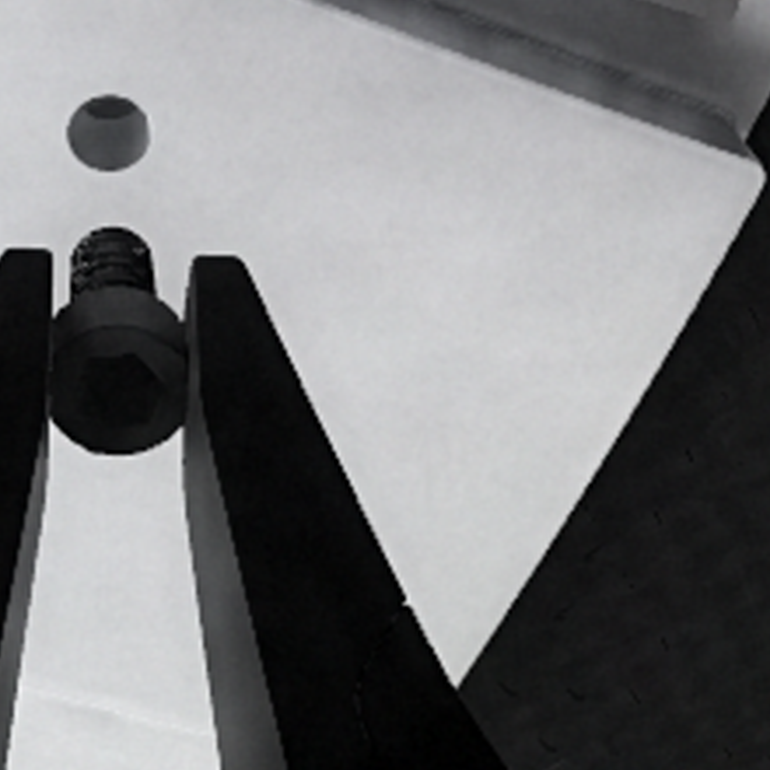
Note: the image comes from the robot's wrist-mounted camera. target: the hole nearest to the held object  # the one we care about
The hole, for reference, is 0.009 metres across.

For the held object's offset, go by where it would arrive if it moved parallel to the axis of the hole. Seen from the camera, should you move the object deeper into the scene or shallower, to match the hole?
Shallower
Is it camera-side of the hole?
No.
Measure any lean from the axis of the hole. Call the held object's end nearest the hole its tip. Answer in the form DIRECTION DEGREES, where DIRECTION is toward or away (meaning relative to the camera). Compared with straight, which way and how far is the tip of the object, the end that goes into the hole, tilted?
away 7
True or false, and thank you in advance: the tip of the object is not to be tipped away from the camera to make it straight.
True
